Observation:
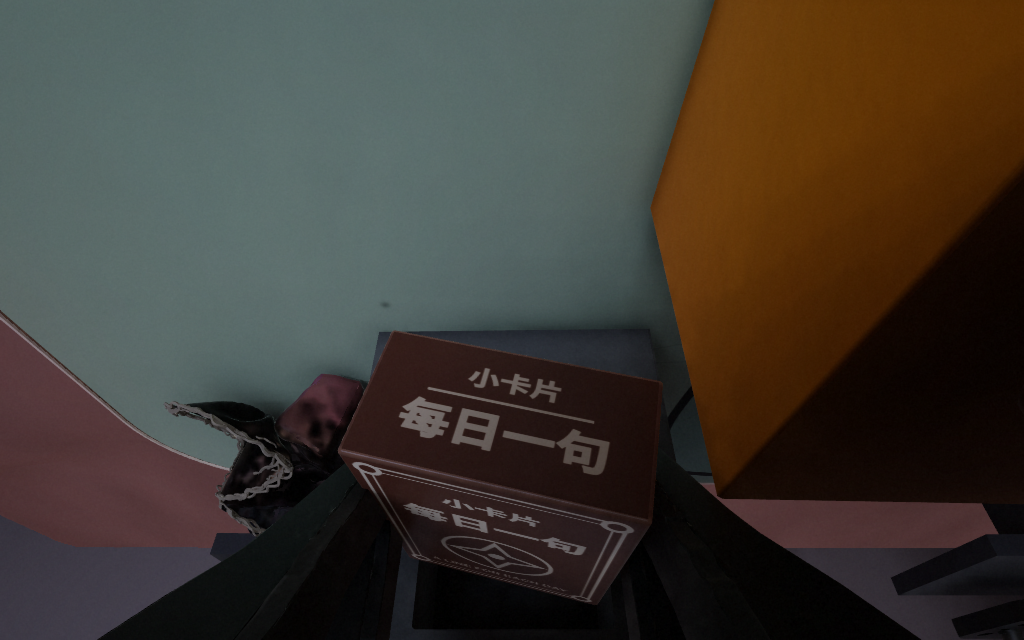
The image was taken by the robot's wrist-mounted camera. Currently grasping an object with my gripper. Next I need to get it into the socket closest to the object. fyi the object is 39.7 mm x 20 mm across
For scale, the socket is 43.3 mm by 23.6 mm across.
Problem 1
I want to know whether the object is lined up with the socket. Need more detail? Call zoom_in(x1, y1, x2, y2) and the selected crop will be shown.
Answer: zoom_in(310, 250, 700, 640)
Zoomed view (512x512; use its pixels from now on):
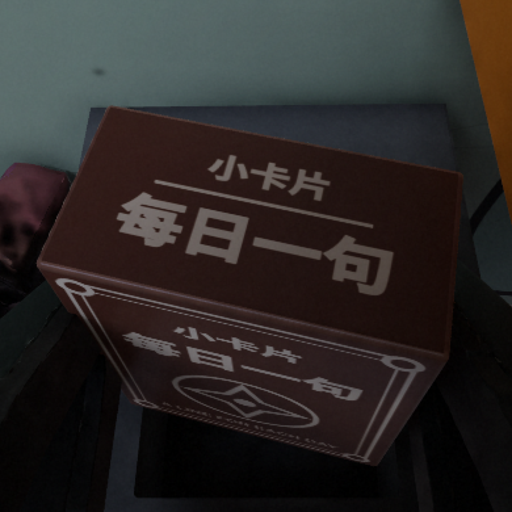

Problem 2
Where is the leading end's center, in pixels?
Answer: x=264, y=370

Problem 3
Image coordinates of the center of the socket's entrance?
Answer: x=266, y=420

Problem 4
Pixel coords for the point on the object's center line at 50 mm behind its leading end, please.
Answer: x=258, y=236

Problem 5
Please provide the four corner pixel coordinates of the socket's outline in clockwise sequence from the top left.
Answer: x=148, y=351, x=385, y=350, x=400, y=498, x=133, y=498

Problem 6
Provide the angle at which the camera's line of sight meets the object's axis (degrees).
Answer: 15°

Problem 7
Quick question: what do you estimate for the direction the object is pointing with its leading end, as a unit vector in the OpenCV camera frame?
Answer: [0.01, 0.60, 0.80]

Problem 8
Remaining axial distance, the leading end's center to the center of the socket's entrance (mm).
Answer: Can't tell exactly when looking along the axis: probably 1 to 15 mm. A look from the side would help.

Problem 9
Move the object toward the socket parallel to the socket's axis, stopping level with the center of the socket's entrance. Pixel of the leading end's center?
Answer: x=266, y=392

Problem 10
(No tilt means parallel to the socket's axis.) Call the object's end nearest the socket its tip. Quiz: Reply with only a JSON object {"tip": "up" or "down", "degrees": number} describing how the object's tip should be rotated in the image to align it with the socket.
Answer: {"tip": "down", "degrees": 2}

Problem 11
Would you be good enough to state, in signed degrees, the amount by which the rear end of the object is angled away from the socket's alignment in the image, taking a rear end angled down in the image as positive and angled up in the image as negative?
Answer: +2°

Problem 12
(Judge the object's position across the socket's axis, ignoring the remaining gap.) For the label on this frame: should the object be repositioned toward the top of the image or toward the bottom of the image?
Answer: Bottom

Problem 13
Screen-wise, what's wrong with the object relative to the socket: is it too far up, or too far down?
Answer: It's too far up on the screen.

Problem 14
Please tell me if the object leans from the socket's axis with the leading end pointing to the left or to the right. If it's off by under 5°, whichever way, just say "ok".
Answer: ok

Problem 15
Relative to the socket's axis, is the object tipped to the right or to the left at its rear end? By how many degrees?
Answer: Right, 1°

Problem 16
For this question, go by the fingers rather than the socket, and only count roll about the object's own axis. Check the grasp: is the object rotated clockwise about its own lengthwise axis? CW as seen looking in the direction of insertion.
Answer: Yes

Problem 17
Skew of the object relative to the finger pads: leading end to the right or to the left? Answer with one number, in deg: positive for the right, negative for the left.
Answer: 0

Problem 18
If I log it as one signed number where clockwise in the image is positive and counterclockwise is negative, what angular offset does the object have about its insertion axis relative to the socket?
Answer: 13°

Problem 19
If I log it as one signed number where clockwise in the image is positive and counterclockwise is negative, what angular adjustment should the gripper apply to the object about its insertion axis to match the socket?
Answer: -13°
